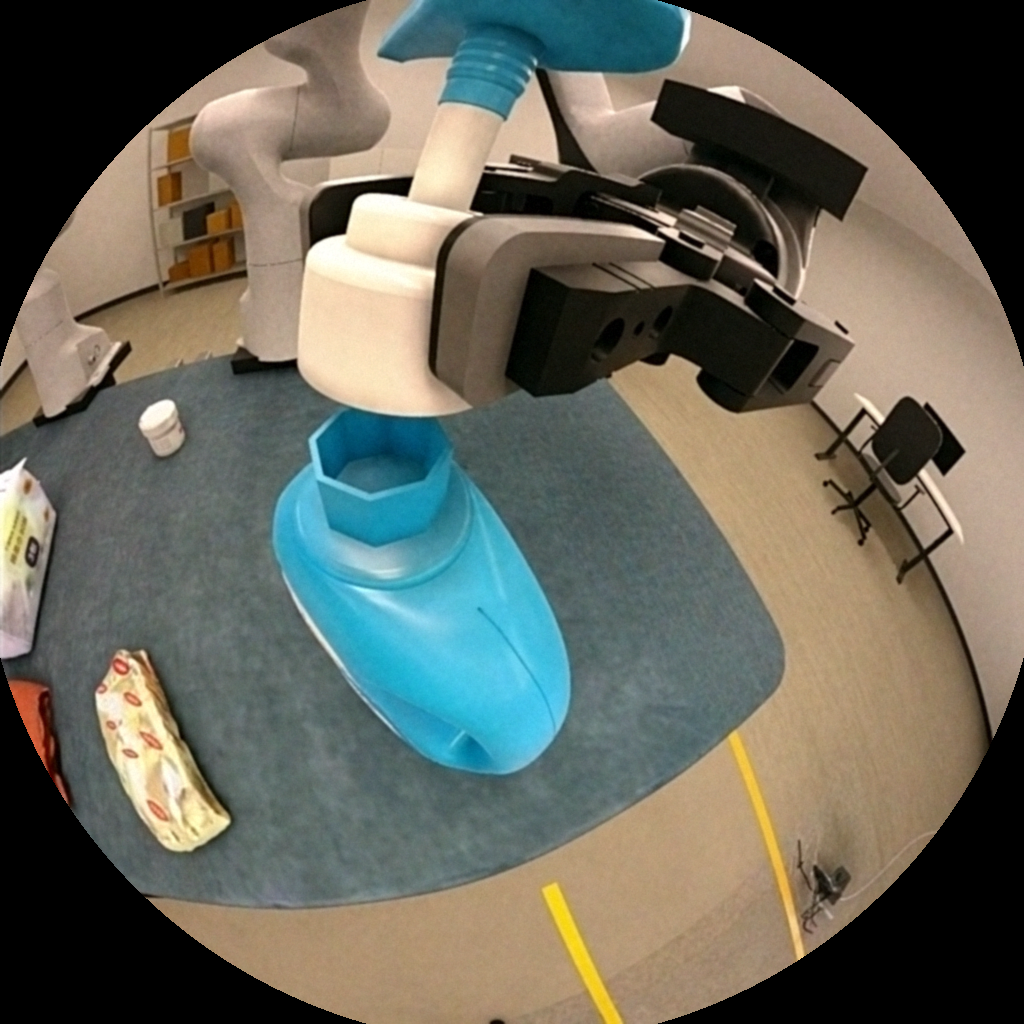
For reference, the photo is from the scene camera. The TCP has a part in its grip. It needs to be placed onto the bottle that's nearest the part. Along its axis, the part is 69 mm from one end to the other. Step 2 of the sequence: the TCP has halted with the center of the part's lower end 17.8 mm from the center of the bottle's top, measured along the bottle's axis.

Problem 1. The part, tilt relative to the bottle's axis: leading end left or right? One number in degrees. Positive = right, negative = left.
-7.1
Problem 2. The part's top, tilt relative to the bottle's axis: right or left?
right
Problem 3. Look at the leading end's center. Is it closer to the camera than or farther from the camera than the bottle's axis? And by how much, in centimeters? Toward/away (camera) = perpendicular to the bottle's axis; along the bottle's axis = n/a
farther, 0.3 cm
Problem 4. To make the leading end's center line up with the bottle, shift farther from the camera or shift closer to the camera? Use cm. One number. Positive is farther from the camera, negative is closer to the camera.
-0.3
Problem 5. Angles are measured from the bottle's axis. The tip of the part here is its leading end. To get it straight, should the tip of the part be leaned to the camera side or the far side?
Lean it 2.5° to the far side.
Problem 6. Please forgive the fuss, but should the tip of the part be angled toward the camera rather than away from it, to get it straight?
No
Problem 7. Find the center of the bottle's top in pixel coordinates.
(379, 442)
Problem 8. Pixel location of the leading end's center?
(399, 357)
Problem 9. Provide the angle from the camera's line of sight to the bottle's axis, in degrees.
47.7 deg
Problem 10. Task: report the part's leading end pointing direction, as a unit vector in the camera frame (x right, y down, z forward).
[-0.33, 0.64, 0.70]
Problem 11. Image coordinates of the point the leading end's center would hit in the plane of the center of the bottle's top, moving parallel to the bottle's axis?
(396, 433)
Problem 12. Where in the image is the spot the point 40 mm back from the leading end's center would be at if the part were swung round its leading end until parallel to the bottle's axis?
(431, 121)
